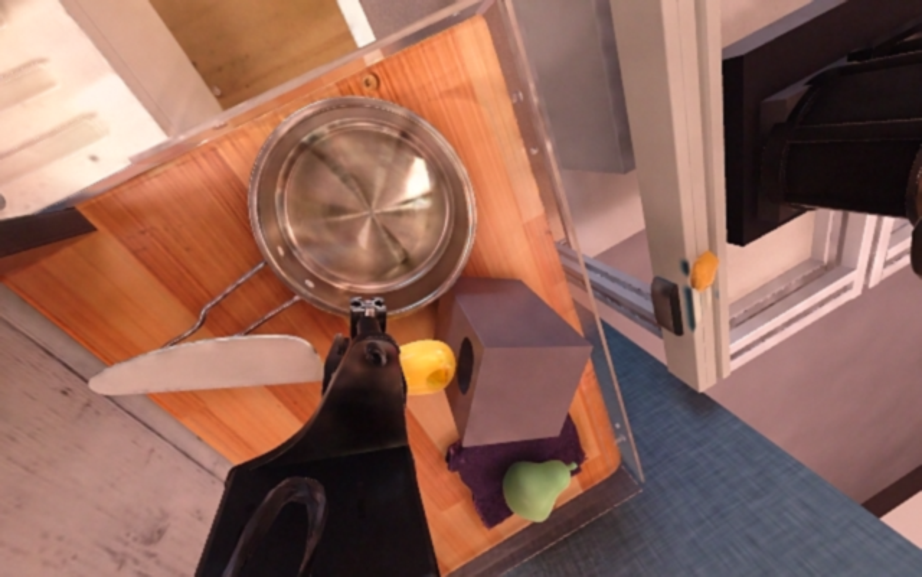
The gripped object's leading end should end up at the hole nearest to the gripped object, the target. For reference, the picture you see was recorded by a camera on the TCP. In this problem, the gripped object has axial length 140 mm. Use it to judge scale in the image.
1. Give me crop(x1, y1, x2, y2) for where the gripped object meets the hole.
crop(240, 210, 560, 530)
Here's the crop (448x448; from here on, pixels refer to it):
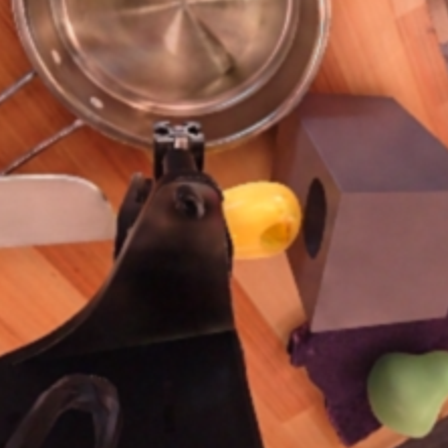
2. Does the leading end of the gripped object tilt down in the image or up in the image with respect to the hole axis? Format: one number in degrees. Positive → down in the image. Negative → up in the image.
1
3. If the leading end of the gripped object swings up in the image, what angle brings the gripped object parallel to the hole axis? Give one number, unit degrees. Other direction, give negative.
1
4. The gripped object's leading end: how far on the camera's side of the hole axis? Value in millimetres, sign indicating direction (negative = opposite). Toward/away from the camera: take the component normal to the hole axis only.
-11.3
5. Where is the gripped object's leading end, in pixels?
[299, 218]
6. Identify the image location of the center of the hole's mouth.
[314, 218]
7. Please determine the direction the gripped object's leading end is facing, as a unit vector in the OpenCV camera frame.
[0.96, 0.05, 0.28]
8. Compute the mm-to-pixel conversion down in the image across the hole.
3.2
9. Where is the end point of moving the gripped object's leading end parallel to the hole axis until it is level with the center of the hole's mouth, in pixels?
[303, 218]
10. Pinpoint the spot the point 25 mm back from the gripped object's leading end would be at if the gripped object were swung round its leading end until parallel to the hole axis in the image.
[227, 221]
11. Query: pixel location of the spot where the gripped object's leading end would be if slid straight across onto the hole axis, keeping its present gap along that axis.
[310, 218]
